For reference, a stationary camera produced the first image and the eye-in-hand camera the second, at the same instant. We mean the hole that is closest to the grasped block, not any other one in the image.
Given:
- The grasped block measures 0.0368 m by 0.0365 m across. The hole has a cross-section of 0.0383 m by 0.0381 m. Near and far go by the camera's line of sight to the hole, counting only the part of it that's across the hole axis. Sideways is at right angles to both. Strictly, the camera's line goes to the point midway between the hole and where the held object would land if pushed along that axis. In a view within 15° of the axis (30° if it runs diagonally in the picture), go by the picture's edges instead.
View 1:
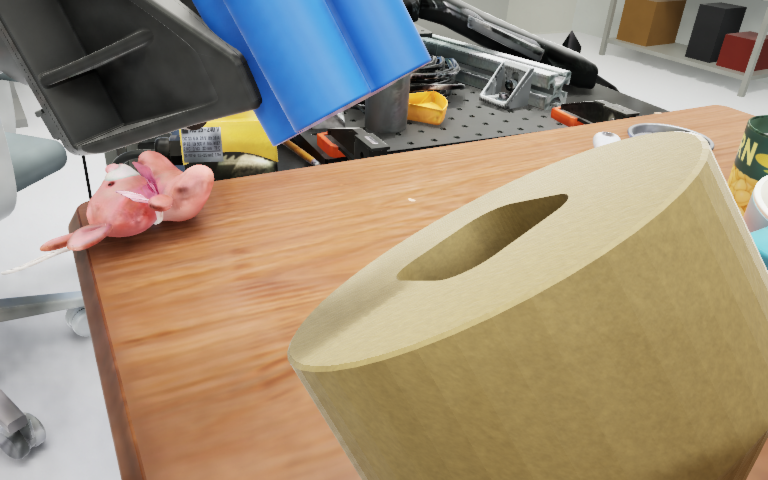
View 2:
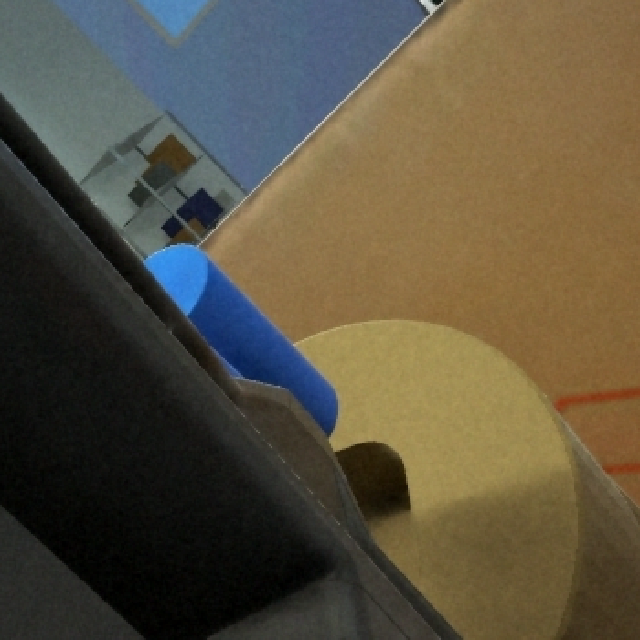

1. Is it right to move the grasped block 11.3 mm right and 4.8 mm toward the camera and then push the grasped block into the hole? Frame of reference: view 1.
No. Swing the grasped block's rear end 2.1° away from the camera, pivoting on its leading end. Then make that move, and push it straight in.

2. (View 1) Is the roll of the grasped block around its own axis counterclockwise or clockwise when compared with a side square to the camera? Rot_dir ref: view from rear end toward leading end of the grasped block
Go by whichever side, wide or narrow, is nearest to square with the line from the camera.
counterclockwise
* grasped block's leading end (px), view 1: [350, 105]
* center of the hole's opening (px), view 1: [477, 238]
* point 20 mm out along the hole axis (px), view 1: [437, 164]
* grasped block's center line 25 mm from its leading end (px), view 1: [298, 6]
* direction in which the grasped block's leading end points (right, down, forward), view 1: [0.46, 0.87, 0.19]
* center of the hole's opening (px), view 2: [327, 539]
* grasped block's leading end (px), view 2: [252, 482]
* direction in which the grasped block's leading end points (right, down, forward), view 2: [0.57, 0.58, 0.58]
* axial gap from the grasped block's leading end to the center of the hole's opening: 41.9 mm
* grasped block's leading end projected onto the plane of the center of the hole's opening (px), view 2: [367, 572]
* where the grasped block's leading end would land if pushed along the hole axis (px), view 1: [434, 256]
